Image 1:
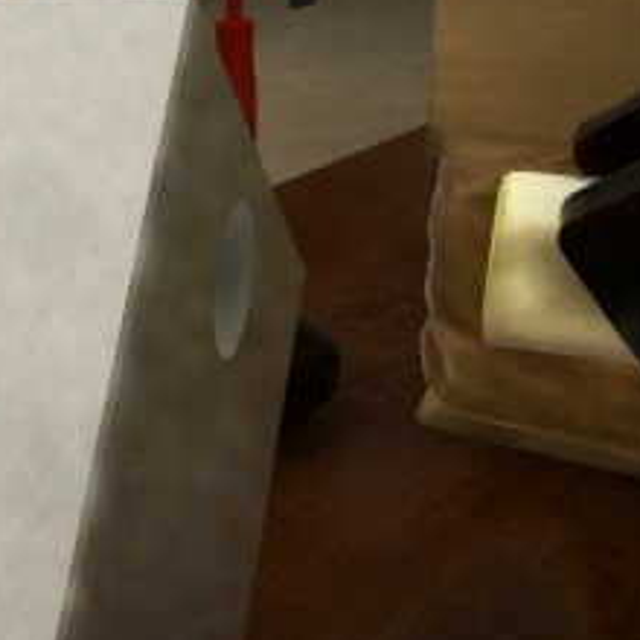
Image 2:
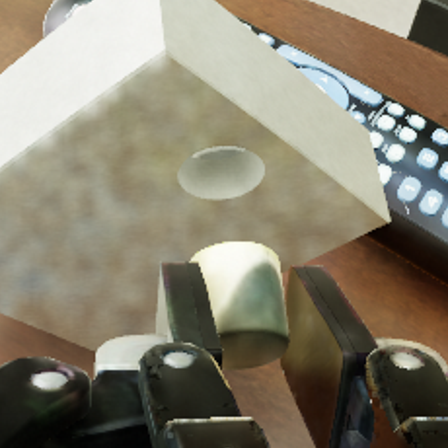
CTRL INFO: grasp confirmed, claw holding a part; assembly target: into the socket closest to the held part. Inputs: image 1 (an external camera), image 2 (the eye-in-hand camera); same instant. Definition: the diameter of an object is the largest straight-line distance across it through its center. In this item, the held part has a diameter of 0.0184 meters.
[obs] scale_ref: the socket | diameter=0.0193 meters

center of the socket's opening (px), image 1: (235, 280)
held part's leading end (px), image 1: (490, 256)
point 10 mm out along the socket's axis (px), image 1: (321, 289)
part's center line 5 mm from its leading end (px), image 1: (543, 262)
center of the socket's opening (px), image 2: (221, 173)
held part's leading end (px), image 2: (232, 262)
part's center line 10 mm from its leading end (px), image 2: (237, 307)
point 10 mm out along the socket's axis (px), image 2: (226, 210)
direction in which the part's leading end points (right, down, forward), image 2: [-0.02, -0.91, 0.42]
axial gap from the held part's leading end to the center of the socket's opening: 27 mm
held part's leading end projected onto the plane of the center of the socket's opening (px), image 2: (219, 155)
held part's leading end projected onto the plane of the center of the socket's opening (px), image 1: (232, 234)
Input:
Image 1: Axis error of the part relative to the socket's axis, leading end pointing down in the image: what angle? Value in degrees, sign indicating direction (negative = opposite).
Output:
-1
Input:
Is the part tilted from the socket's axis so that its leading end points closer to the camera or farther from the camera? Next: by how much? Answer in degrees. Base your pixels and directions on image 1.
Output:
1° closer
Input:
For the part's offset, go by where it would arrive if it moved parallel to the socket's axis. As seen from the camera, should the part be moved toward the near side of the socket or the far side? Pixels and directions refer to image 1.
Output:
far
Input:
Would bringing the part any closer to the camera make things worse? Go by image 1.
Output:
Yes
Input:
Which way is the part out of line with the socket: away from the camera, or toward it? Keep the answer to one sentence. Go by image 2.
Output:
It is out of line toward the camera.
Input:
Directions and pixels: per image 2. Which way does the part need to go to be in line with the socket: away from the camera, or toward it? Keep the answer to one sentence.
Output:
It needs to go away from the camera.
